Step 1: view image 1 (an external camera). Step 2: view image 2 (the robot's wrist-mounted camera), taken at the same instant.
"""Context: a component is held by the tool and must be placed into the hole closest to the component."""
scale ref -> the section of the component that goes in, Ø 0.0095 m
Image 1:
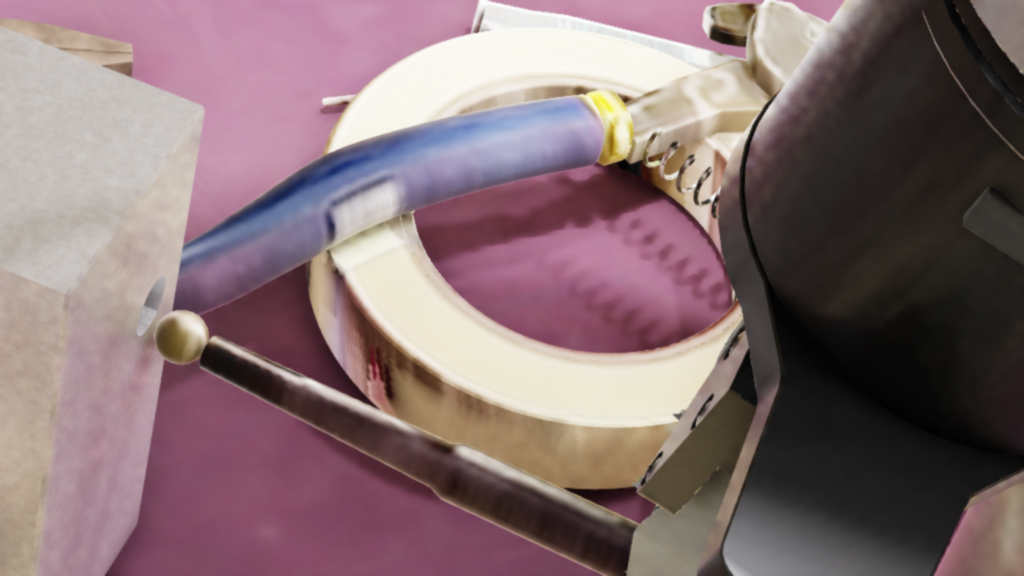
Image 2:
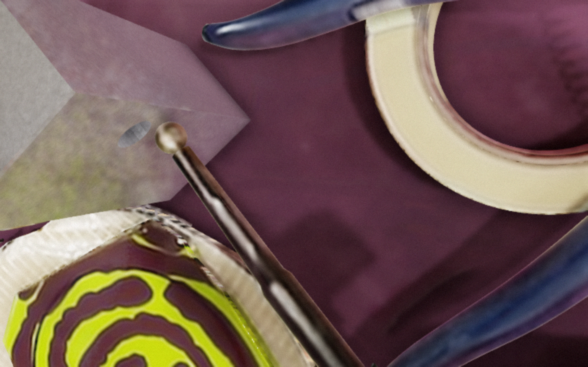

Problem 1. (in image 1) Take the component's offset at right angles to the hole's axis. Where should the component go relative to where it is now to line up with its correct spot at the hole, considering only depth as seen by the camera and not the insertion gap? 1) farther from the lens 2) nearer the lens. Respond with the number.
2
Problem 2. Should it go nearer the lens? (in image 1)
Yes
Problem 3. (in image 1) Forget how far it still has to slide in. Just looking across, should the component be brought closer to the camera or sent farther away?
closer
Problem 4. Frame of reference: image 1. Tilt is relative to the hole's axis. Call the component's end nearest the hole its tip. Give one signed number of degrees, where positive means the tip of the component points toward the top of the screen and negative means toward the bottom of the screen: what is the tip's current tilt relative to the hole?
3
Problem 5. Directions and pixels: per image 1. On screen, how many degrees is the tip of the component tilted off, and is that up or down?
3°, up
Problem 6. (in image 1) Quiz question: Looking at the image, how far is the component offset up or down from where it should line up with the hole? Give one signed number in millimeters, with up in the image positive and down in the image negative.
-2.8 mm
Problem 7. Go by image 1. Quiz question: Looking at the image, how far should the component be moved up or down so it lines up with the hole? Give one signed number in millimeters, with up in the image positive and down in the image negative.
+2.8 mm
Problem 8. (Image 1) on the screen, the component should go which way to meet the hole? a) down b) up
b
